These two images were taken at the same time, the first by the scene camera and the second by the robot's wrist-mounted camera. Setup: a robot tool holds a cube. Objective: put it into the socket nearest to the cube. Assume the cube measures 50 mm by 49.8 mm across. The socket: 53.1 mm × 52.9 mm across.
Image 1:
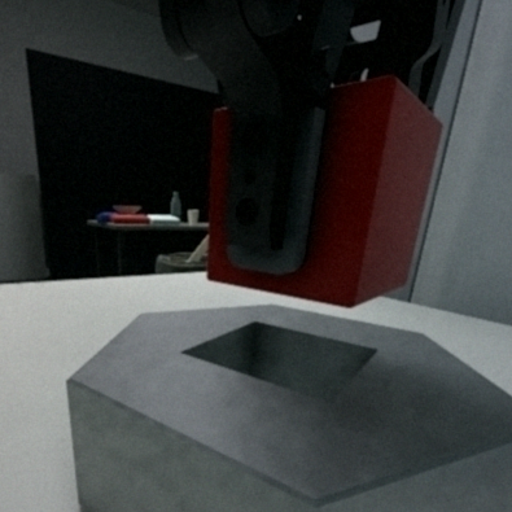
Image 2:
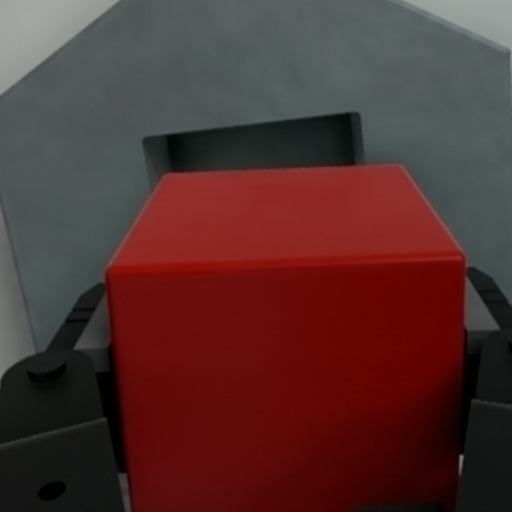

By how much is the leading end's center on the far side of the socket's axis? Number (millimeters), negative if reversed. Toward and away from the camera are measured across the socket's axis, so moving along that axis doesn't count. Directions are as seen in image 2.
+3.0
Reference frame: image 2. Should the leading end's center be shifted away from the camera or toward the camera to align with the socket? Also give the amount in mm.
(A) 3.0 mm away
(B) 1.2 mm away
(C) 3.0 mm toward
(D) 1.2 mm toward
C
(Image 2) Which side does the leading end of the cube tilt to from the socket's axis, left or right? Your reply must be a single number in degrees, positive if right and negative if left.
-0.2
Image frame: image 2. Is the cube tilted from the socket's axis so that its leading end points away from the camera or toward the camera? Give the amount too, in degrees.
Away, 0.1°
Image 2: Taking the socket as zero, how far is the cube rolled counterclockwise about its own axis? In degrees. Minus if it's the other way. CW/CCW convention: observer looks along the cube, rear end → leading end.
-4.9
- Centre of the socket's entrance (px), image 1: (282, 351)
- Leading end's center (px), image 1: (307, 283)
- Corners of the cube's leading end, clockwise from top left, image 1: (204, 280), (281, 268), (406, 286), (352, 310)
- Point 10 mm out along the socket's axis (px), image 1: (286, 324)
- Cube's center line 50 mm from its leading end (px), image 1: (330, 115)
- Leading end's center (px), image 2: (288, 278)
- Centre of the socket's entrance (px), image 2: (265, 226)
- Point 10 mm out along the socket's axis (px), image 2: (264, 241)
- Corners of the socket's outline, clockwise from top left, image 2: (141, 137), (360, 110), (379, 309), (176, 334)
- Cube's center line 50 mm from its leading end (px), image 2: (293, 421)
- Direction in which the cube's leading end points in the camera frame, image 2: [-0.04, -0.25, 0.97]
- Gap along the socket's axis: 24.2 mm
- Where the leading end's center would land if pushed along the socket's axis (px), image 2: (287, 238)
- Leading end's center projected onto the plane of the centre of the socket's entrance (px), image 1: (298, 349)
